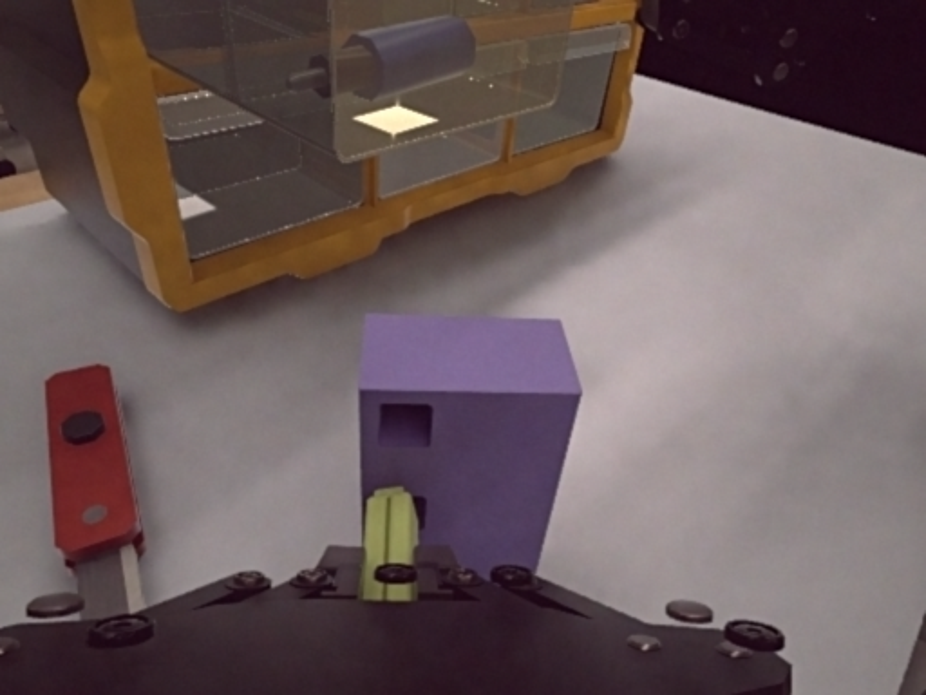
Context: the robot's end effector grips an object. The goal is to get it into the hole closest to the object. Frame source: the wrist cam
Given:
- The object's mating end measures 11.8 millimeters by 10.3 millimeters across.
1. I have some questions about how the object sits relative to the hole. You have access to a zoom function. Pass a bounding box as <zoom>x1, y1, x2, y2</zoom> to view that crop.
<zoom>300, 430, 540, 670</zoom>
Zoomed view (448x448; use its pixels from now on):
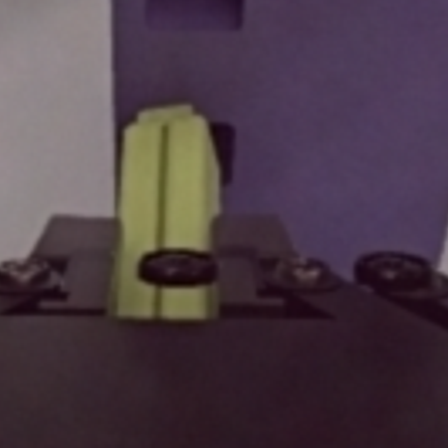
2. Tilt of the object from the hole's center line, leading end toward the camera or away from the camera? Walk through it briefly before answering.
Leading end at (172, 130)
20 mm back along its center line: (167, 261)
If it were straight, that would be at (167, 267)
The difference has a component of 5.6 px toward the camera
At about 5.04 px/mm, that's 5.6 / 5.04 = 1.1 mm
Its rear end leans asin(1.1 / 20) = 3° that way, so its leading end points away from the camera
=> away
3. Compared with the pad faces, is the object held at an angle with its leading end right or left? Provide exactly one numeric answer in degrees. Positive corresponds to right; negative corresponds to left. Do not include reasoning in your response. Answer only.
0
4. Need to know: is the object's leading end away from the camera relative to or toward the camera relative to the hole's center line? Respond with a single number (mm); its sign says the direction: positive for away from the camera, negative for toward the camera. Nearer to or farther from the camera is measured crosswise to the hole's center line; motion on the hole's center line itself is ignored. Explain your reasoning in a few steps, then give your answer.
Leading end at (172, 130), hole at (189, 155)
Gap along the axis ≈ 2.7 mm
Pushed straight in, it lands at (172, 113)
Its miss has a component of 42.4 px toward the camera
Scale that way ≈ 4.87 px/mm
Offset = 42.4 / 4.87 = 8.7 mm
=> -8.7
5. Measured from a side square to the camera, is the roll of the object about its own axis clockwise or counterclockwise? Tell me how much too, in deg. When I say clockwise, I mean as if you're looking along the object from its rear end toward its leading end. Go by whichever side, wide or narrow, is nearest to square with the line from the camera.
counterclockwise, 13 deg
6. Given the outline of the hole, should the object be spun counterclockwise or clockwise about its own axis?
clockwise
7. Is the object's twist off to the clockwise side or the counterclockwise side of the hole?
counterclockwise
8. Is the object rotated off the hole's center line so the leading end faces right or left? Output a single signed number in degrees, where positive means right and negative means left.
0
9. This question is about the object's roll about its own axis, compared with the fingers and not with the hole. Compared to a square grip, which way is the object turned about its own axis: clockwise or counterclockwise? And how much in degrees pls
counterclockwise, 12 deg
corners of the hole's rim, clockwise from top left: (144, 122), (236, 122), (232, 187), (144, 187)
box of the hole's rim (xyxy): [144, 122, 236, 187]
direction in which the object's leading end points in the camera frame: [-0.06, -0.57, 0.82]
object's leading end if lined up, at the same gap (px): (189, 172)
